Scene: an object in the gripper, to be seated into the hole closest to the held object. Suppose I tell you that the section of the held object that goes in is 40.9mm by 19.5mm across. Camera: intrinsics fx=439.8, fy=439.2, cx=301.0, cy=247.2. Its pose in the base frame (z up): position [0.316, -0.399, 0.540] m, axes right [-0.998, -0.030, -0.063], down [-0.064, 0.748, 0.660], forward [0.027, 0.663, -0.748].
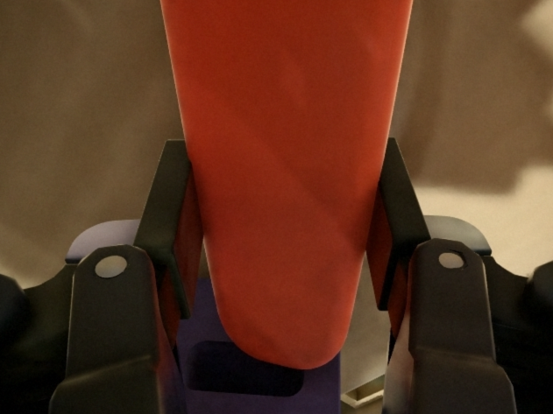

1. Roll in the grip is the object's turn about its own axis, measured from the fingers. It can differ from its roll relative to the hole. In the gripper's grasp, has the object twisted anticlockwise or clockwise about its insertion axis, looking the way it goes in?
Clockwise
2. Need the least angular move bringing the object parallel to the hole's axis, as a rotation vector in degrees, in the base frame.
[0, 0, 0]
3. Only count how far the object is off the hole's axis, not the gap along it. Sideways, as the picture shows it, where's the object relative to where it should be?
Too far right
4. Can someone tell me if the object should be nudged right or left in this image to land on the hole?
It should be nudged left.
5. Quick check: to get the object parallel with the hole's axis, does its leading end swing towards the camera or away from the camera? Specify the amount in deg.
0°
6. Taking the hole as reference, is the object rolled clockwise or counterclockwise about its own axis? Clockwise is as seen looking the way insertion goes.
clockwise
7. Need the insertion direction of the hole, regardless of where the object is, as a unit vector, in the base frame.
[0.00, 1.00, 0.00]
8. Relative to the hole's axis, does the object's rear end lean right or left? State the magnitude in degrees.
0°
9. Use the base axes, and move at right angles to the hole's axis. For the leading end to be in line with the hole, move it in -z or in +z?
+z
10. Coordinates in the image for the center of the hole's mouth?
[244, 367]
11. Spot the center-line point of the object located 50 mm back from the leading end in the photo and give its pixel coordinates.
[286, 231]
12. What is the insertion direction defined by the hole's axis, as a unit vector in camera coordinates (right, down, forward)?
[-0.03, 0.75, 0.66]
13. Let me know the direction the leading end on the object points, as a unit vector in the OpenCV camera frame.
[-0.03, 0.74, 0.67]
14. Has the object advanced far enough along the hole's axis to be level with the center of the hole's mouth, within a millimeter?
no
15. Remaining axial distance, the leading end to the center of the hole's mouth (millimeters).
11.6 mm
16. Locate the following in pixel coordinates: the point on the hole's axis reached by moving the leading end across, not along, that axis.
[242, 347]
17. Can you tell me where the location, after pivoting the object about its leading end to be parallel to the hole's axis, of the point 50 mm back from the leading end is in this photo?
[287, 230]
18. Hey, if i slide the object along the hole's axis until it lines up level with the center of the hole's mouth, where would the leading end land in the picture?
[285, 366]
